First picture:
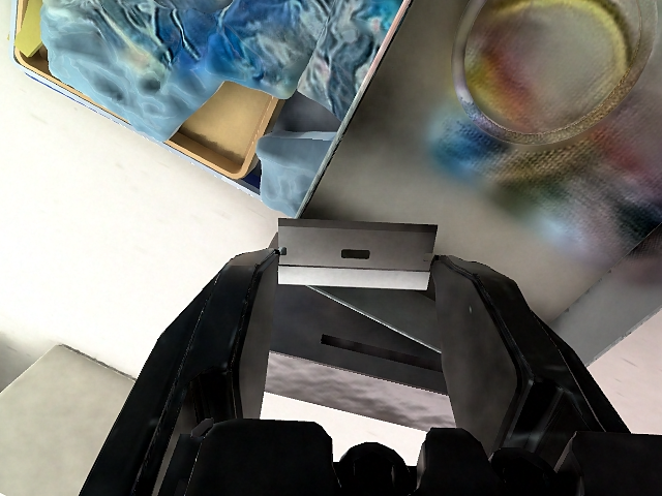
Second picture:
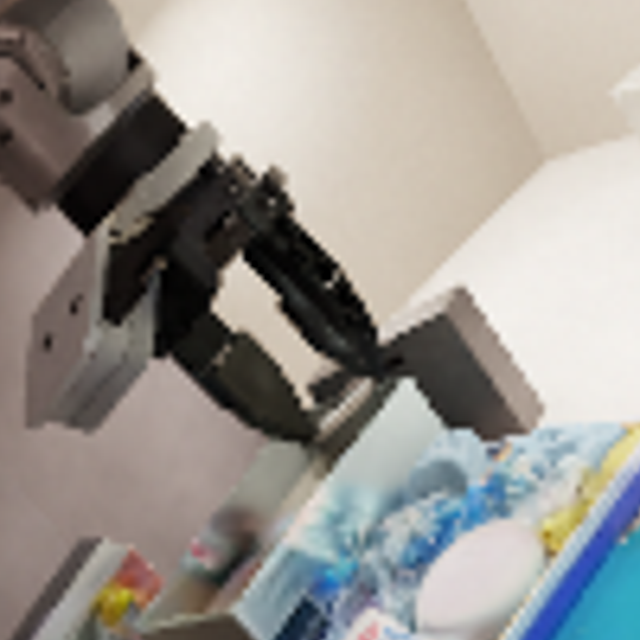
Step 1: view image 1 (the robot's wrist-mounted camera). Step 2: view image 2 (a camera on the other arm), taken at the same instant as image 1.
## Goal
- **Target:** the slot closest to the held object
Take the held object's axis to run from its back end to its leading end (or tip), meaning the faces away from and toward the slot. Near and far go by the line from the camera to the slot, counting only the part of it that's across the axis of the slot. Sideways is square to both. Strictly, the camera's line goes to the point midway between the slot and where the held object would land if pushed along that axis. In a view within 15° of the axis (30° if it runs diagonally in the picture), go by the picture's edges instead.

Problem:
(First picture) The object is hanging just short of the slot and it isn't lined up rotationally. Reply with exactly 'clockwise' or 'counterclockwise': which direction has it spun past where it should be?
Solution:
counterclockwise
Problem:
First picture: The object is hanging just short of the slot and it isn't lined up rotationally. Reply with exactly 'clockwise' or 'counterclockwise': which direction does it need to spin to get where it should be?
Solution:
clockwise
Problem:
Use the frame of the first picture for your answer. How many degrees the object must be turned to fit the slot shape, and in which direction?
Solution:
8° clockwise
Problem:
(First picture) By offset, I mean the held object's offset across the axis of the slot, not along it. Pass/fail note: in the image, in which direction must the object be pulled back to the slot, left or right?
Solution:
Right
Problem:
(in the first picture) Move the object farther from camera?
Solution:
Yes
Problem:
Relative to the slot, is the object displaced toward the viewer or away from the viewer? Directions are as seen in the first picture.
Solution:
Toward the viewer
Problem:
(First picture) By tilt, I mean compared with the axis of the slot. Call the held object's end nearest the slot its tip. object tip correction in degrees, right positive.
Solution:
-7
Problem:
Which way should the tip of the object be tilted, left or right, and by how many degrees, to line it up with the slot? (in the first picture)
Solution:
Left, 7 degrees
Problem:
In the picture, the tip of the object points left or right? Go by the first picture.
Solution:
right
